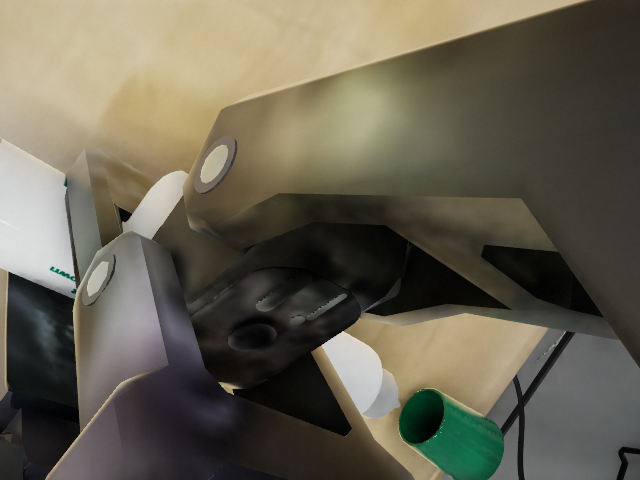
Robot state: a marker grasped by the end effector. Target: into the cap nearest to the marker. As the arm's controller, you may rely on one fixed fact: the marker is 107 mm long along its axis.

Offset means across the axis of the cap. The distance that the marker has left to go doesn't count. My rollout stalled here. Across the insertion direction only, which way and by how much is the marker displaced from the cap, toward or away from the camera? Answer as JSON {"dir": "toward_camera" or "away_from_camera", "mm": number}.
{"dir": "away_from_camera", "mm": 1}

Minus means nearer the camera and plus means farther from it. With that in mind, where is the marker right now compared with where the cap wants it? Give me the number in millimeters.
+1 mm

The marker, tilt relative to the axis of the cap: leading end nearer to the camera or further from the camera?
Further

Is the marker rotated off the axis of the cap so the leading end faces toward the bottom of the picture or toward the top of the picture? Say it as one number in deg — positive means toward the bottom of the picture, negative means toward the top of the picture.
-4

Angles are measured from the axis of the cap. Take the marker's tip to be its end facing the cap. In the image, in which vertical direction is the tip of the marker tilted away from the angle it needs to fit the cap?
Up

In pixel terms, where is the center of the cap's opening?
(421, 416)

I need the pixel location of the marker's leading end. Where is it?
(398, 405)

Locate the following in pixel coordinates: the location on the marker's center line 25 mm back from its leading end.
(325, 368)

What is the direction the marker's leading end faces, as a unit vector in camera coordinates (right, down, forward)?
[0.71, 0.47, 0.53]

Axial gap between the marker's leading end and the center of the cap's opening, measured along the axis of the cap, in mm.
7 mm

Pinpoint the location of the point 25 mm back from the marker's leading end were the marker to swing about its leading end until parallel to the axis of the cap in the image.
(325, 357)

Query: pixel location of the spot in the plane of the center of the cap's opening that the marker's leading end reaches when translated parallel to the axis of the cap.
(418, 417)

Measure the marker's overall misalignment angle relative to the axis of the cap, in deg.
6 degrees
